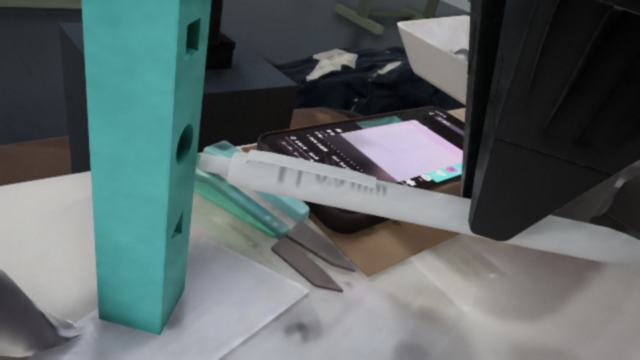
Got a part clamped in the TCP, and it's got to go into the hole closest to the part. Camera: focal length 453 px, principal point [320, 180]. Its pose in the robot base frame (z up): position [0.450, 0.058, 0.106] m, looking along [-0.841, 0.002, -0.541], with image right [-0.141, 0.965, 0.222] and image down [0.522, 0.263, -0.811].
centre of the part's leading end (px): [200, 161]
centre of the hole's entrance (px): [185, 144]
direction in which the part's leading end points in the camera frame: [-0.98, -0.21, -0.02]
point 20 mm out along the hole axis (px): [256, 164]
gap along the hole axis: 3.4 mm
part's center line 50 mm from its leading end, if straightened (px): [368, 207]
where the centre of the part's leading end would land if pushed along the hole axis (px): [189, 158]
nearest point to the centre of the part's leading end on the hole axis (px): [197, 147]

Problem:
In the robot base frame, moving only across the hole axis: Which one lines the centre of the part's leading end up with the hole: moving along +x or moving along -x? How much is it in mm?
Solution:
+x, 4.2 mm

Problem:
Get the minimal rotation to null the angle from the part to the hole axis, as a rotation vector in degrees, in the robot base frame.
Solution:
[-2, 0, -3]

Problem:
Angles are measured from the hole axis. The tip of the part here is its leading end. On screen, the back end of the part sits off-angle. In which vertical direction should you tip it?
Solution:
Down

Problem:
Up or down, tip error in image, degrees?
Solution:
Down 3°

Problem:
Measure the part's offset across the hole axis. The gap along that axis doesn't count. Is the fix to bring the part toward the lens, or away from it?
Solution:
Toward the lens, 7.4 mm.
